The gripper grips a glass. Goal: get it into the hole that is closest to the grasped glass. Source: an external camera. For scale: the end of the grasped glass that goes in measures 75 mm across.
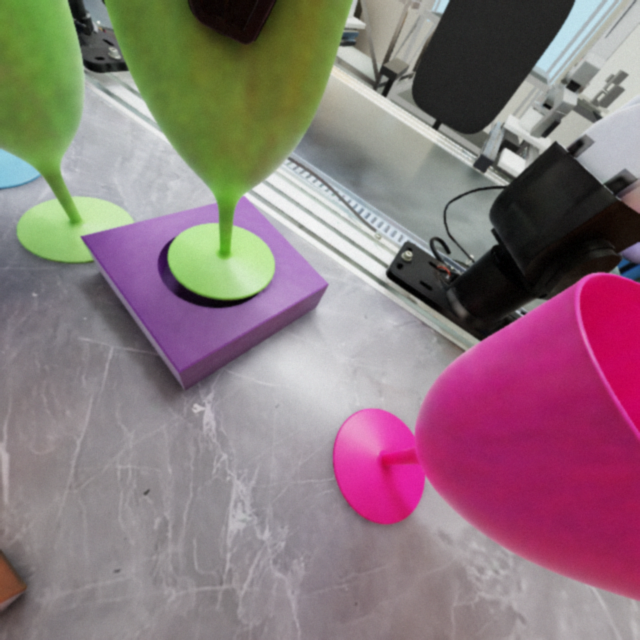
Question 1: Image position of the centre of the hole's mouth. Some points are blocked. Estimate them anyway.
(216, 264)

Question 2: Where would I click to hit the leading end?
(224, 259)

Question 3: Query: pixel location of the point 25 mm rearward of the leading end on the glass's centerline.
(225, 233)

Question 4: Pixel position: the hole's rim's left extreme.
(157, 260)

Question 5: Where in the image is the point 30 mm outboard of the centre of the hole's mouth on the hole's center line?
(216, 234)

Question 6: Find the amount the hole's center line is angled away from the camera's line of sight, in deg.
41

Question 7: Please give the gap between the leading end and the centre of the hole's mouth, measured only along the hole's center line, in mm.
2.2

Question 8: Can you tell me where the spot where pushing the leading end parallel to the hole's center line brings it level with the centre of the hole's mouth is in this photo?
(224, 261)

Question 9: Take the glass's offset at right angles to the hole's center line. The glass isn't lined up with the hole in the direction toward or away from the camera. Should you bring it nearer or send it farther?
Nearer

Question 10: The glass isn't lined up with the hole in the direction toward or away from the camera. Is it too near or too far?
Too far

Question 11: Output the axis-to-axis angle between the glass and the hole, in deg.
1
